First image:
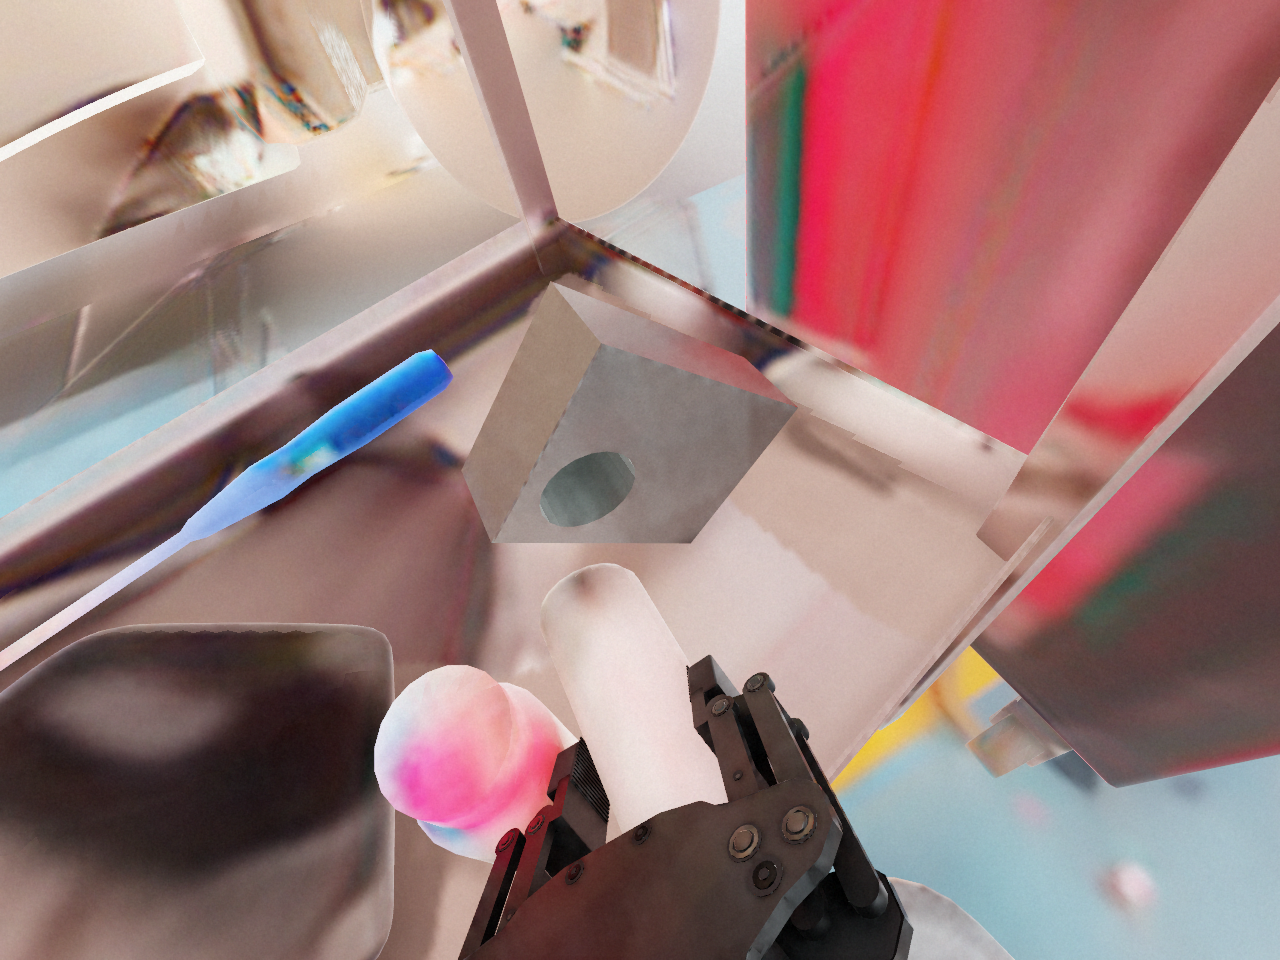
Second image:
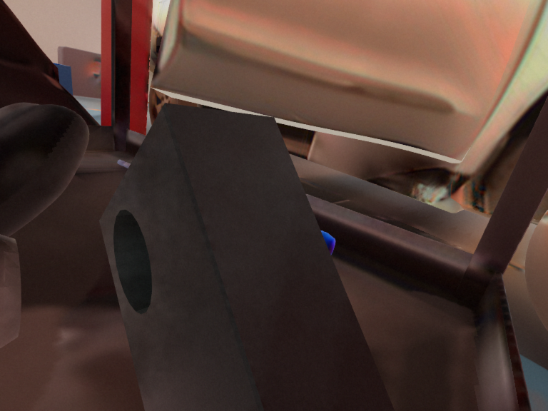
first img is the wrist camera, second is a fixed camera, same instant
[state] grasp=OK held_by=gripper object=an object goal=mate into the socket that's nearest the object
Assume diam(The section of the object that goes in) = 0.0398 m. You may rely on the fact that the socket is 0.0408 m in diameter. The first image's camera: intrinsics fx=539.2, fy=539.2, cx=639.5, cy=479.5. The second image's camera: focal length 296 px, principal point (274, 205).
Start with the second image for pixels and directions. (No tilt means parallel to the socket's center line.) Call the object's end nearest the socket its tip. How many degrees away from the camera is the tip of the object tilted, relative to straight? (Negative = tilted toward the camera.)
4°
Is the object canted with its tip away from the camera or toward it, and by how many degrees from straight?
Tip away from the camera, 4°
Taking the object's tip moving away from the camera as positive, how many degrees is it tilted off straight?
4°
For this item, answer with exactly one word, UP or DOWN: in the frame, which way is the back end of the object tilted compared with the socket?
UP
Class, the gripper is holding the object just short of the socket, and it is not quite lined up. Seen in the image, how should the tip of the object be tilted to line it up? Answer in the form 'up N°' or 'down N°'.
up 6°
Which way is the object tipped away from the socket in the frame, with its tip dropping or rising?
dropping
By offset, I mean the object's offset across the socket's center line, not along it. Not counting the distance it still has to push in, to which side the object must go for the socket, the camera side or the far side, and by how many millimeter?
To the camera side, 23.6 mm.
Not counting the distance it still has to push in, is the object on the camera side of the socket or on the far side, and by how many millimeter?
On the far side, 23.6 mm.
